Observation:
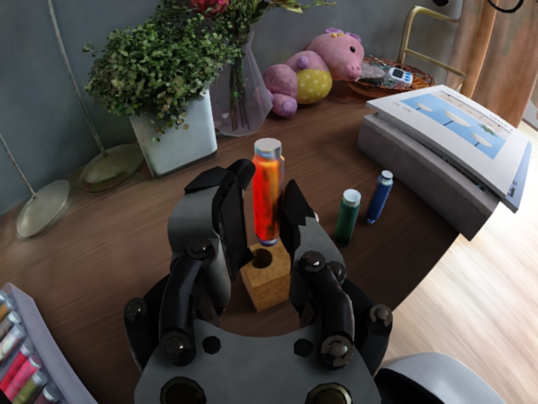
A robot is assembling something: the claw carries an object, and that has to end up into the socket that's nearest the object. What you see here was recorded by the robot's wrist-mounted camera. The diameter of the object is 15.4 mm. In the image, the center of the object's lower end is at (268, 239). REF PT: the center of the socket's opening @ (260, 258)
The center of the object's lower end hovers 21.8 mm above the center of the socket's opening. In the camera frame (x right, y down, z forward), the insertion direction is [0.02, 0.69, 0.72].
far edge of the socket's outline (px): (260, 248)
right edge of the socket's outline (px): (272, 257)

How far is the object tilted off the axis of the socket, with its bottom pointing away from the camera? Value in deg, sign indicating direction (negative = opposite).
-7

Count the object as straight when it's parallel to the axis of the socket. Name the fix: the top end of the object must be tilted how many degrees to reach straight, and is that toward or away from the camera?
7 degrees toward the camera
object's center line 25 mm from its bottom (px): (268, 207)
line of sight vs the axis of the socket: 31 degrees

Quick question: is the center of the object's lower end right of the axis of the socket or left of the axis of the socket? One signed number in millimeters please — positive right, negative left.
+5.5
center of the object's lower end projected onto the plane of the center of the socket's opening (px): (268, 257)
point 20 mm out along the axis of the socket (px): (259, 241)
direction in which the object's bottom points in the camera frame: [0.00, 0.77, 0.64]
